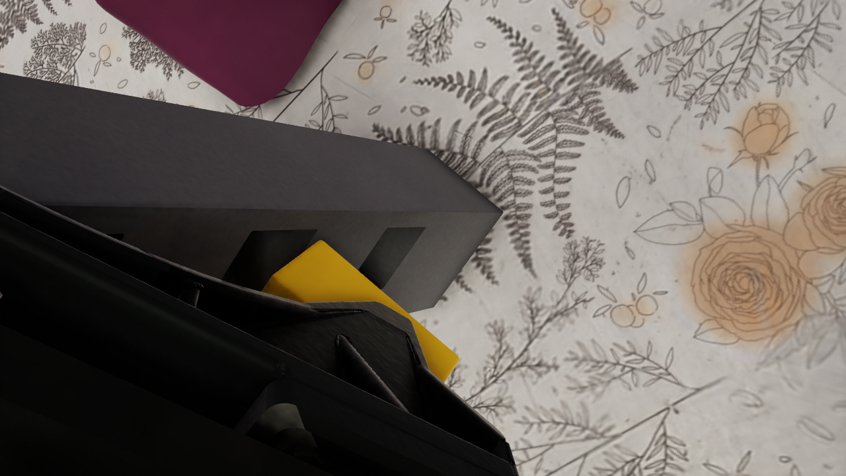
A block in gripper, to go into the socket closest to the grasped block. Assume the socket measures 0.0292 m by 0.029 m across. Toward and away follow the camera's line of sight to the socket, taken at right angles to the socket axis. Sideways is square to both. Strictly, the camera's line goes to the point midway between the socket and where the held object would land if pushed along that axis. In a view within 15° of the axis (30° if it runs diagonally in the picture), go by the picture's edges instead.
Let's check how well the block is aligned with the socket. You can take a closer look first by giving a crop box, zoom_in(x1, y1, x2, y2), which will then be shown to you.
zoom_in(120, 160, 370, 410)
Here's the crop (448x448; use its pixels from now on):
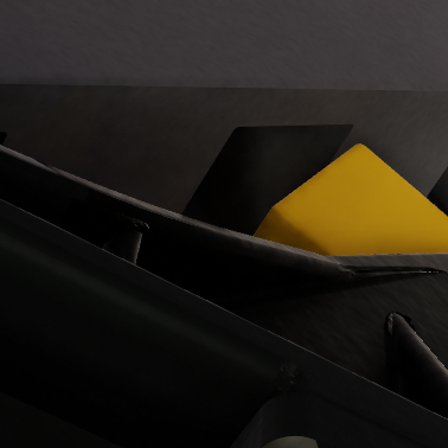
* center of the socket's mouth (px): [250, 201]
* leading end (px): [279, 226]
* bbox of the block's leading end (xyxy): [195, 139, 360, 318]
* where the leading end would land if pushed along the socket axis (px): [253, 200]
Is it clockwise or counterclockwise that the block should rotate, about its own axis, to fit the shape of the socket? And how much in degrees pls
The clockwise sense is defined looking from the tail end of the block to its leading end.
12.7° clockwise
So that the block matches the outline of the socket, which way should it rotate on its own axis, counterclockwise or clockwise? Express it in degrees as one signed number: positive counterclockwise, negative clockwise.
-12.7
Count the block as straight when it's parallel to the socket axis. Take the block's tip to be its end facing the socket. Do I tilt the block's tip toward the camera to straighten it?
No.
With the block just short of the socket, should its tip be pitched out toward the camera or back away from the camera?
Back away from the camera
